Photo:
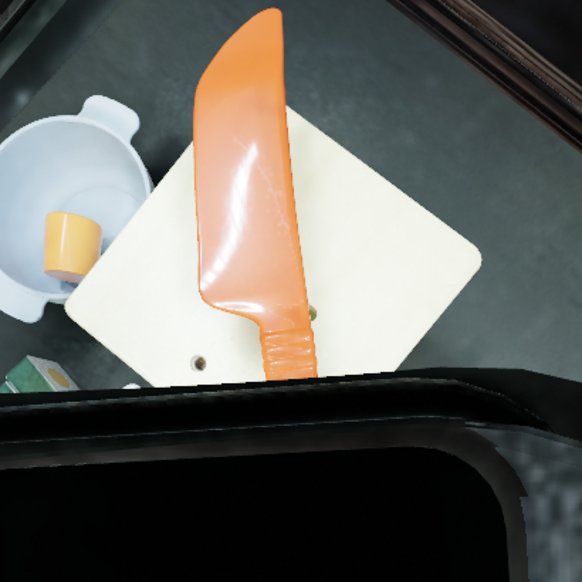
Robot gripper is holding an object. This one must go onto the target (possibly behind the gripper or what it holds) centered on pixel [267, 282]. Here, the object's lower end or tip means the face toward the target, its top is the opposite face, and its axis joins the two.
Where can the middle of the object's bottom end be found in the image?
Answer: x=282, y=276

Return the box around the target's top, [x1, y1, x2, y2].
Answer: [57, 72, 490, 500]

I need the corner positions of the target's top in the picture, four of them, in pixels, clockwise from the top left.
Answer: x=244, y=72, x=490, y=255, x=291, y=500, x=57, y=308

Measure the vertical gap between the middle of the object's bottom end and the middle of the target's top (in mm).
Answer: 36.2

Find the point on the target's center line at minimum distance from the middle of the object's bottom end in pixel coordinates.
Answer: x=259, y=253

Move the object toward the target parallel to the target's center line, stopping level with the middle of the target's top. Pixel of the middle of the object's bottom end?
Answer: x=286, y=302

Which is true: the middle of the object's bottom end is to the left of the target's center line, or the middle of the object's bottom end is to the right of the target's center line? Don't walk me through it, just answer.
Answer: Right

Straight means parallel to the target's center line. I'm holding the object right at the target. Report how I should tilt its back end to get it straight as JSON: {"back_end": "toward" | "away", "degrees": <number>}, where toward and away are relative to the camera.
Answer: {"back_end": "away", "degrees": 4}

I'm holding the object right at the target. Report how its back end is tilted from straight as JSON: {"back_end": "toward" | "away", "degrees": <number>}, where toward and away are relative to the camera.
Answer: {"back_end": "toward", "degrees": 4}

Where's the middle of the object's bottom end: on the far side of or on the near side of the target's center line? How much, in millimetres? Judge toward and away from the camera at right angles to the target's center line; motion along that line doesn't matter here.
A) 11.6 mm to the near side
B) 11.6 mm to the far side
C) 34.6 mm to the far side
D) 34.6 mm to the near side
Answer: A

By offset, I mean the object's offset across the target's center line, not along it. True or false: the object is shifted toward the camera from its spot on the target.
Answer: True
